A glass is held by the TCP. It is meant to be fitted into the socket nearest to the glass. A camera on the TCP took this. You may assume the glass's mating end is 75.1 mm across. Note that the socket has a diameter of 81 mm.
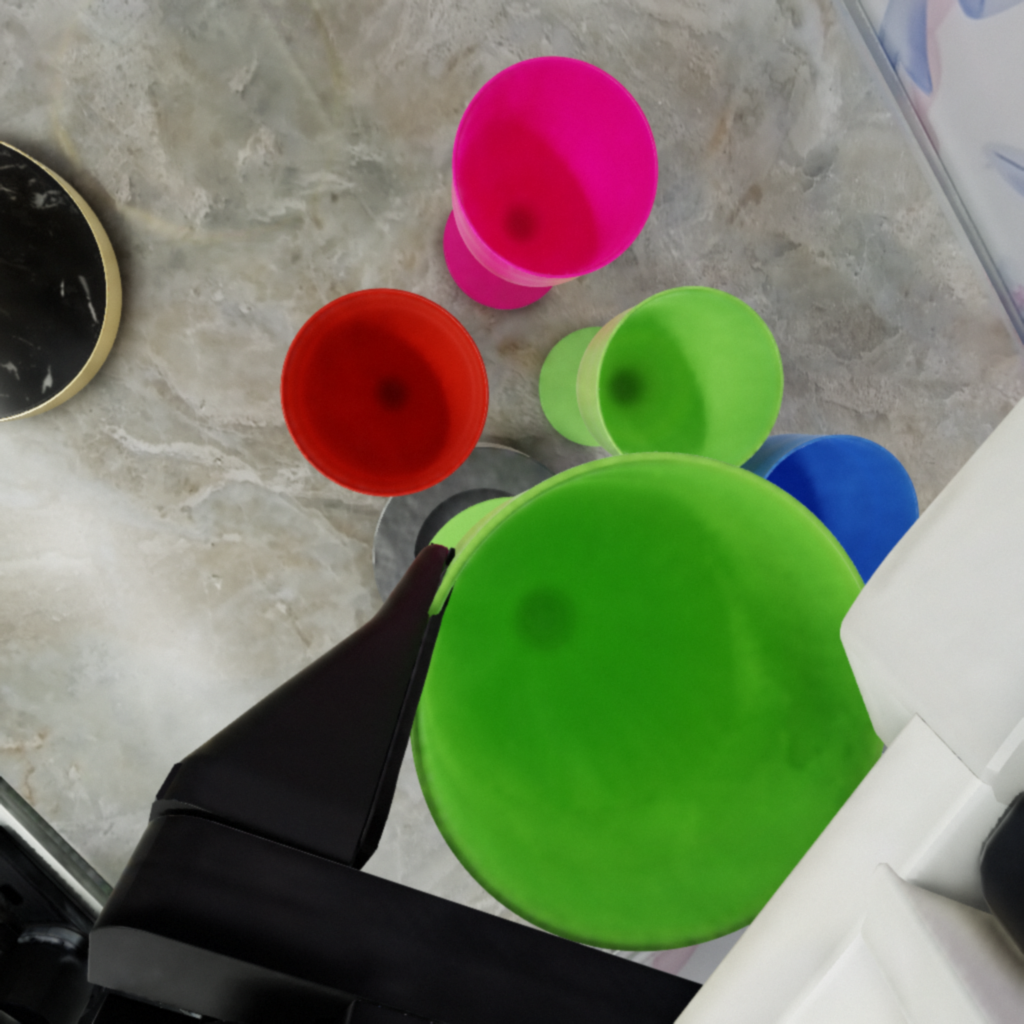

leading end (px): (513, 595)
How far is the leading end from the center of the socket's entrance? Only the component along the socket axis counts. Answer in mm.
Can't tell exactly when looking along the axis: about 124 to 170 mm. A side view would settle it.
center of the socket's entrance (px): (483, 556)
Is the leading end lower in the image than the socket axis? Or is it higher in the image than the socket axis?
higher
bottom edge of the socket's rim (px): (483, 622)
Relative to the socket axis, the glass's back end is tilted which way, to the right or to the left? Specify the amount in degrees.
1° right
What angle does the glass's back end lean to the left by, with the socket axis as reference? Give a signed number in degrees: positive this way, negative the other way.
-1
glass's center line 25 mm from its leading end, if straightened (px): (523, 614)
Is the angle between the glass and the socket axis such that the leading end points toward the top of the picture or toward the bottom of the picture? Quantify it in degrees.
9° down
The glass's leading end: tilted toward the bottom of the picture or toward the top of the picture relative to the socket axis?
down
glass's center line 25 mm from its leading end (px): (523, 602)
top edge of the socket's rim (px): (482, 488)
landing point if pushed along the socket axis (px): (476, 522)
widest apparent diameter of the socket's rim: 137 px
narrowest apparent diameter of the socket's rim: 132 px
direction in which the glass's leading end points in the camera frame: [-0.14, 0.00, 0.99]
